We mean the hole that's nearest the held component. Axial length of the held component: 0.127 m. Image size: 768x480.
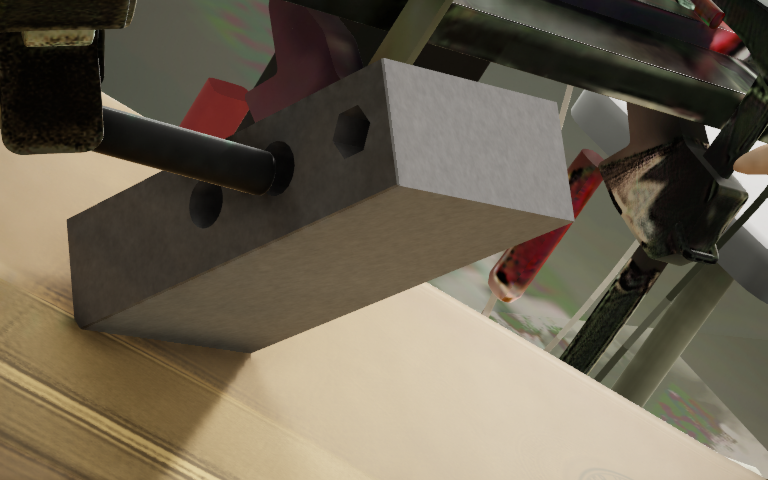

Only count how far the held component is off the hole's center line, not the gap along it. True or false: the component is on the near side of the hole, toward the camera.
False

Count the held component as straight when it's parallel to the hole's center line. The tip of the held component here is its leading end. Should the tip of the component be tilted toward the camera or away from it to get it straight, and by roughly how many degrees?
Away from the camera, 16°

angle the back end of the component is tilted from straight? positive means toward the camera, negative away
-16°

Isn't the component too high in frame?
No

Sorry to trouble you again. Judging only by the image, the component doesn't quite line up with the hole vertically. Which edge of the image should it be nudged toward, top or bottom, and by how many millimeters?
Top, 2.0 mm

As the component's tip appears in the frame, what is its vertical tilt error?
Tip tilted down
